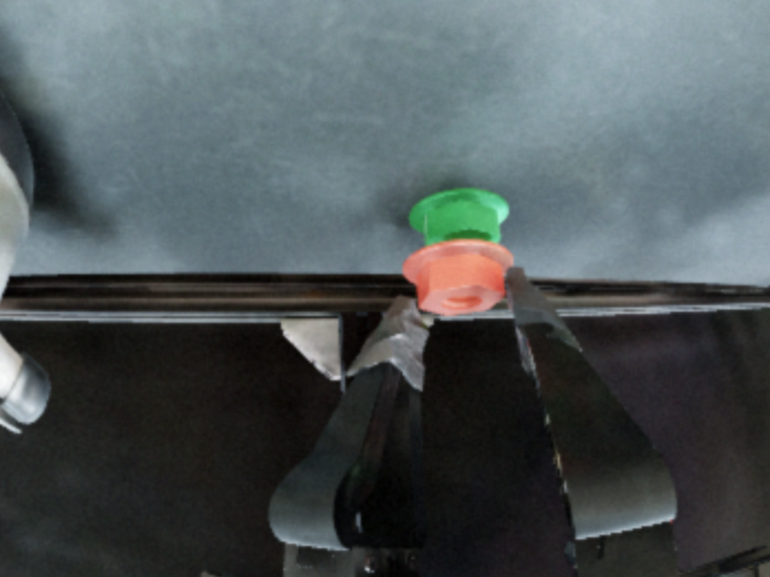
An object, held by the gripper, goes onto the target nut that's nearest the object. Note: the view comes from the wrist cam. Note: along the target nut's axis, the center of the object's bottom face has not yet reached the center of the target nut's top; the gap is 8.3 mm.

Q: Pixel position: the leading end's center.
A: [457, 264]

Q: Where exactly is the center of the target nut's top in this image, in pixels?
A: [462, 246]

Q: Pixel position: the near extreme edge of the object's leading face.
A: [454, 238]

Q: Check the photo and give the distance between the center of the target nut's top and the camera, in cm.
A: 13.4 cm

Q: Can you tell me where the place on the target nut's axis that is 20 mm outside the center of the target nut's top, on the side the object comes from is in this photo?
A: [468, 304]

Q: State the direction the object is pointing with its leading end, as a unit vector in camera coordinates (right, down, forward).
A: [-0.11, -0.94, 0.33]

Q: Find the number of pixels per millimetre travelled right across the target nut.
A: 3.0

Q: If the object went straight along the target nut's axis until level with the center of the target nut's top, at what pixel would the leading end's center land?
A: [455, 239]

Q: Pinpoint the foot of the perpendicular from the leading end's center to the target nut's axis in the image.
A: [464, 269]

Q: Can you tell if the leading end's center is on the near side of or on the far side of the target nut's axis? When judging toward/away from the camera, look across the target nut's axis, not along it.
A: near side

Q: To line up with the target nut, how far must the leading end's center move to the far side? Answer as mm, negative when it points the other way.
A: 6.5

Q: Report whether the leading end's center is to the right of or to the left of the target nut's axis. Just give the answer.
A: left

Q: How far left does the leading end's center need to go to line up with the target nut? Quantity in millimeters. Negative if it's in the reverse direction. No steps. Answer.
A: -2.1

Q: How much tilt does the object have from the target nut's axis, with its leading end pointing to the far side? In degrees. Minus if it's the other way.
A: 5
